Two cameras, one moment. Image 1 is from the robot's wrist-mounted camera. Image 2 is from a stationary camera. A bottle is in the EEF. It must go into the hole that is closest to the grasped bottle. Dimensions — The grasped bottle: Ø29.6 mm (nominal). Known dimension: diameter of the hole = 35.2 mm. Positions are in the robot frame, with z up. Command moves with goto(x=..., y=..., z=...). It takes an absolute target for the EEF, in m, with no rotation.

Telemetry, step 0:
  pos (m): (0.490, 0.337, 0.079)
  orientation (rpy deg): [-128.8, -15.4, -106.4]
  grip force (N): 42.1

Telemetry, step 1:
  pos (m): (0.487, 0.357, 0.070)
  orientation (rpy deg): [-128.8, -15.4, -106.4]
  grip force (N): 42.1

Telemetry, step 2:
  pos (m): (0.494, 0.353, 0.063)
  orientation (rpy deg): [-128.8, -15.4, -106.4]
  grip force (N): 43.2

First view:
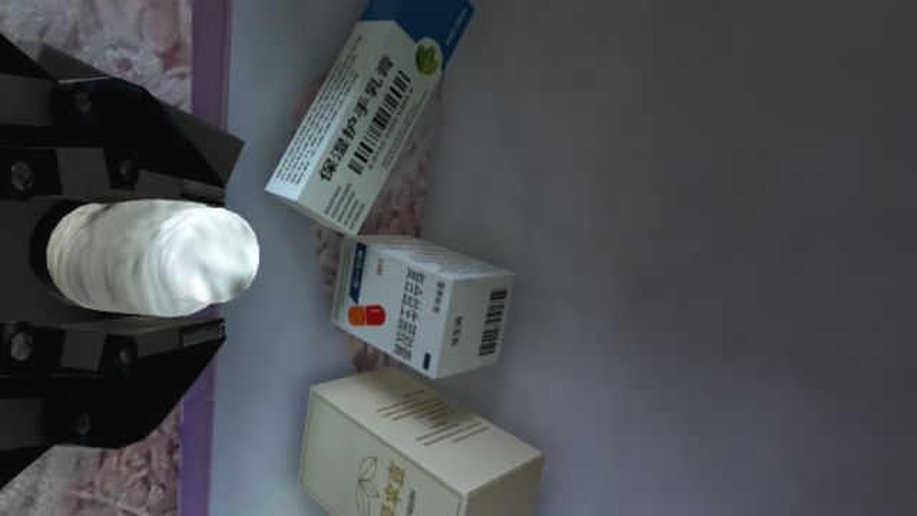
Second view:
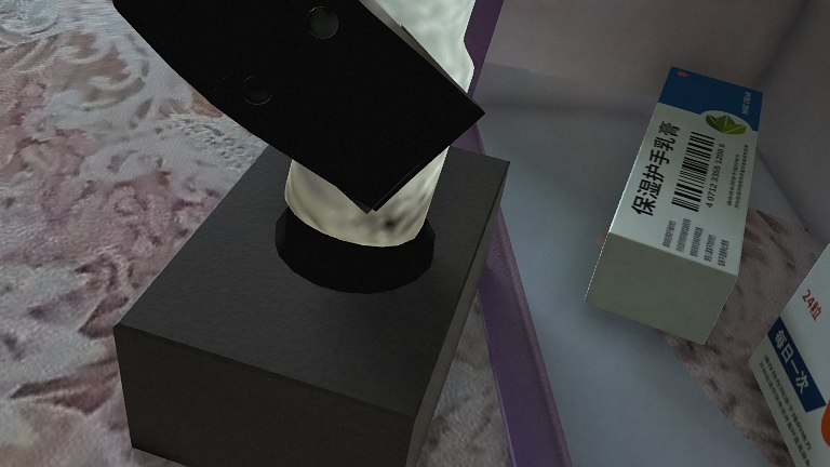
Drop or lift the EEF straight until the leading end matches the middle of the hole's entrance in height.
goto(x=0.494, y=0.353, z=0.057)

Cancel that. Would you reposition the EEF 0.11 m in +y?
goto(x=0.494, y=0.463, z=0.063)

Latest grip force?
43.2 N
